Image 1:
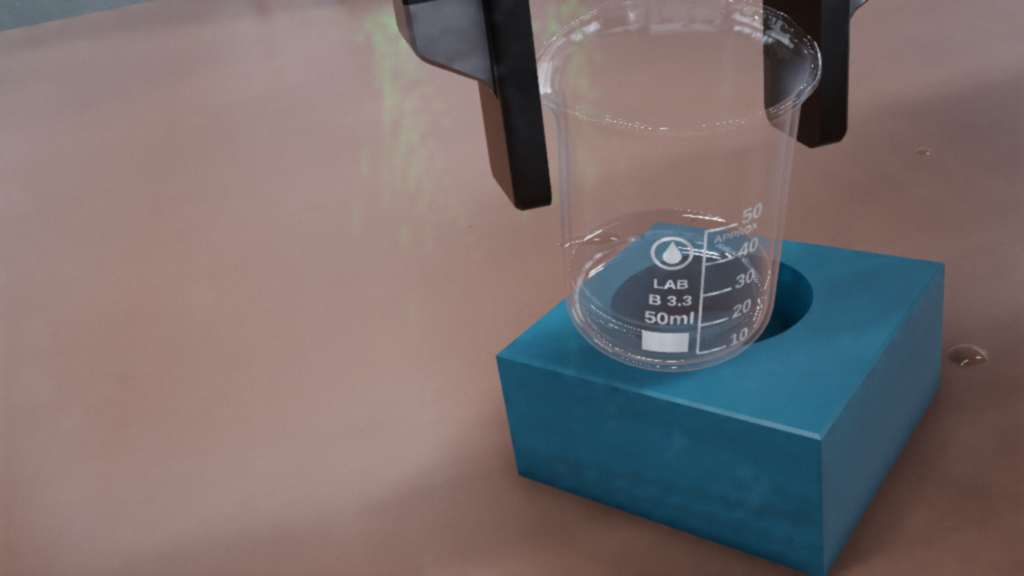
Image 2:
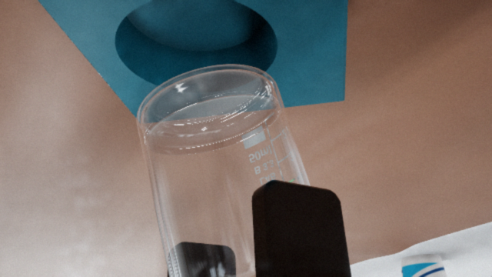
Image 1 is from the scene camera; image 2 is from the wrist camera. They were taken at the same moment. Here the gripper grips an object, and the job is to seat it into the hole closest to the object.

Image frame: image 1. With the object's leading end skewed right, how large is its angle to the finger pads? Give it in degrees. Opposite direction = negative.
+1

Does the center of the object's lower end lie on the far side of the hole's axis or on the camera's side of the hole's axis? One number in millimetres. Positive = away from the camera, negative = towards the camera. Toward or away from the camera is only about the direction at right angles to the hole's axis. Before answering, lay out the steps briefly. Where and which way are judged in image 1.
Image 1: leading end at (667, 307), hole at (709, 297)
Image 2: leading end at (205, 95), hole at (197, 51)
Let g be the gap along the axis, d the offset away from image 1's camera, and s the offset to the right in image 1
s ≈ -9.3 mm
In image 1 it looks -1.5 mm out along the axis: 0.87 g + 0.48 d + 0.01 s = -1.5
In image 2 it looks 13.3 mm out along the axis: 0.81 g - 0.41 d - 0.43 s = 13.3
Solving: g = 5.2 mm, d = -12.4 mm
So: -12.4

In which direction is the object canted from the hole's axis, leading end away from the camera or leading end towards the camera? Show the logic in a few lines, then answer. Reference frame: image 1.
If it were straight, the object would be seen about 61° from end-on
It's seen about 47° from end-on
Its back end leans 61 - 47 = 14° towards the camera, so its leading end points away from the camera
So: Away

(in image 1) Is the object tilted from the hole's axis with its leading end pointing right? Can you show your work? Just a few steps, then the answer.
Leading end at (667, 307)
50 mm back along its center line: (676, 105)
If it were straight, that would be at (644, 80)
The difference has a component of 29.3 px right
At about 5.45 px/mm, that's 29.3 / 5.45 = 5.4 mm
Its back end leans asin(5.4 / 50) = 6° that way, so its leading end points left
So: No

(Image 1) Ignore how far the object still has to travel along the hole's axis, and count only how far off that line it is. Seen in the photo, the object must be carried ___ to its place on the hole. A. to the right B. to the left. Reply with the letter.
A

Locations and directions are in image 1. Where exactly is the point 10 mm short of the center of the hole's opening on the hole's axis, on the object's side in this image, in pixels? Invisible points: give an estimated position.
(706, 257)

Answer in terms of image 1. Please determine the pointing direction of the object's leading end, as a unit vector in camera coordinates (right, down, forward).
[0.07, 0.74, 0.66]

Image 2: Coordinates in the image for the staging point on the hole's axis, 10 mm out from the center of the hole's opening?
(197, 81)

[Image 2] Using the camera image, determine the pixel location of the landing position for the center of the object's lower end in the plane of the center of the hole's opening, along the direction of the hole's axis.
(205, 81)

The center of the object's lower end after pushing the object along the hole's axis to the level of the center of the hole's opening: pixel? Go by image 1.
(669, 328)
